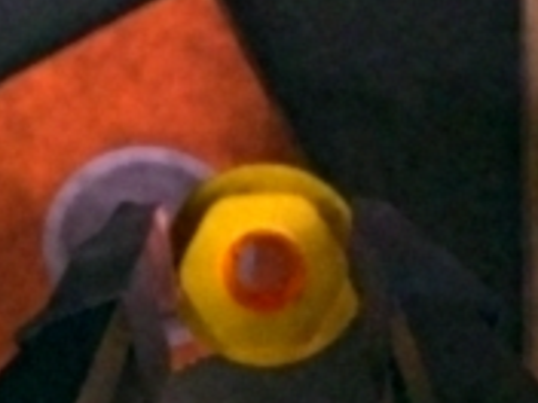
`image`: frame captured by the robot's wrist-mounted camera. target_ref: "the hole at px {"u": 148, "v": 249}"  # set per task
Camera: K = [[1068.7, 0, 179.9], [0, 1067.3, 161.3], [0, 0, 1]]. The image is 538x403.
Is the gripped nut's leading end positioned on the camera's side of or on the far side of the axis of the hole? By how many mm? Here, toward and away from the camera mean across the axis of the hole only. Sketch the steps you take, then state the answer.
Leading end at (264, 263), hole at (148, 249)
Gap along the axis ≈ 38.2 mm
Pushed straight in, it lands at (265, 201)
Its miss has a component of 68.6 px towards the camera
Scale that way ≈ 4.55 px/mm
Offset = 68.6 / 4.55 = 15.1 mm
=> Camera's side, 15.1 mm
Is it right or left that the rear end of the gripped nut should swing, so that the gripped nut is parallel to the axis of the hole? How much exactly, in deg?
Right, 3°
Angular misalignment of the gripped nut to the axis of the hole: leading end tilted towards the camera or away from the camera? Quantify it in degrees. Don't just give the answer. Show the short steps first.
If it were straight, the gripped nut would be seen about 19° from end-on
It's seen about 6° from end-on
Its rear end leans 19 - 6 = 13° towards the camera, so its leading end points away from the camera
=> Away, 13°
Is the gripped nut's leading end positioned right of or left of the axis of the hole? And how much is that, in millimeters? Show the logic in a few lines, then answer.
Leading end at (264, 263), hole at (148, 249)
Gap along the axis ≈ 38.2 mm
Pushed straight in, it lands at (265, 201)
Its miss has a component of 106.2 px right
Scale that way ≈ 4.78 px/mm
Offset = 106.2 / 4.78 = 22.2 mm
=> Right, 22.2 mm
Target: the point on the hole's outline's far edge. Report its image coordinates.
(133, 331)
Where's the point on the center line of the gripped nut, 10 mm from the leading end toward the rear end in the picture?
(263, 269)
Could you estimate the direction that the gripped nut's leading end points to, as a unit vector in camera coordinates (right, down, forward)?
[0.10, -0.01, 1.00]
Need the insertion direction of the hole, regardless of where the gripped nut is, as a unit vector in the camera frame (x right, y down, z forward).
[0.08, -0.24, 0.97]
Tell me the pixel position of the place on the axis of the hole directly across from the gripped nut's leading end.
(124, 318)
